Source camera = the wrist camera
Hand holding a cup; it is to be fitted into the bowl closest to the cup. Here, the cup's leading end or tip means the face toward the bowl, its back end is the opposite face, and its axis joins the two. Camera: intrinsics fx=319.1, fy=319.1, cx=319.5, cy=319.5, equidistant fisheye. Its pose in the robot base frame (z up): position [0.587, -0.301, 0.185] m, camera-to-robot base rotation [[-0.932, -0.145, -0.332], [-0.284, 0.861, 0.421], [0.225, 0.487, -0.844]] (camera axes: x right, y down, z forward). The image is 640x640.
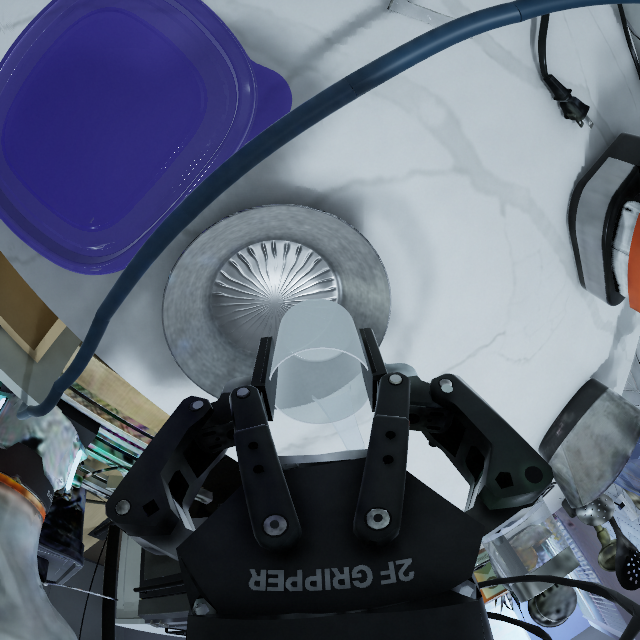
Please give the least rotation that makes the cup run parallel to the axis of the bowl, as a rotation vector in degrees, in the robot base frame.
[4, -10, 0]

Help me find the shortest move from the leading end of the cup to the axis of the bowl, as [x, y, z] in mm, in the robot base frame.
[20.6, 1.3, 0.0]

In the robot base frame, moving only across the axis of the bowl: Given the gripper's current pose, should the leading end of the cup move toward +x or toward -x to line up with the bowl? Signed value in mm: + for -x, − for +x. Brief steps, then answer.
Move to the right ≈ -18.4 mm, along [-0.86, -0.51, 0.00]
Move further from the camera ≈ -9.4 mm, along [-0.51, 0.86, 0.00]
x: -18.4 × -0.86 + -9.4 × -0.51 = 20.6 mm
Answer: -20.6

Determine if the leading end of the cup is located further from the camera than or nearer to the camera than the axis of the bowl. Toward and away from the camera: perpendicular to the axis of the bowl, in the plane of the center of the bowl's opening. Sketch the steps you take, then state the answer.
Leading end at [317, 331], bowl at [280, 324]
Gap along the axis ≈ 4.0 mm
Pushed straight in, it lands at [315, 328]
Its miss has a component of 14.0 px further from the camera
Scale that way ≈ 1.49 px/mm
Offset = 14.0 / 1.49 = 9.4 mm
Answer: further

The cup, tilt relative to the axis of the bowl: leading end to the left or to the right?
right

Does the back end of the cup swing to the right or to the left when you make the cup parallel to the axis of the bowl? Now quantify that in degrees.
11° right
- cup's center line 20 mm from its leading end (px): [318, 352]
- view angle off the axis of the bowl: 31°
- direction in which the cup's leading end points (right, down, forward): [-0.04, -0.51, 0.86]
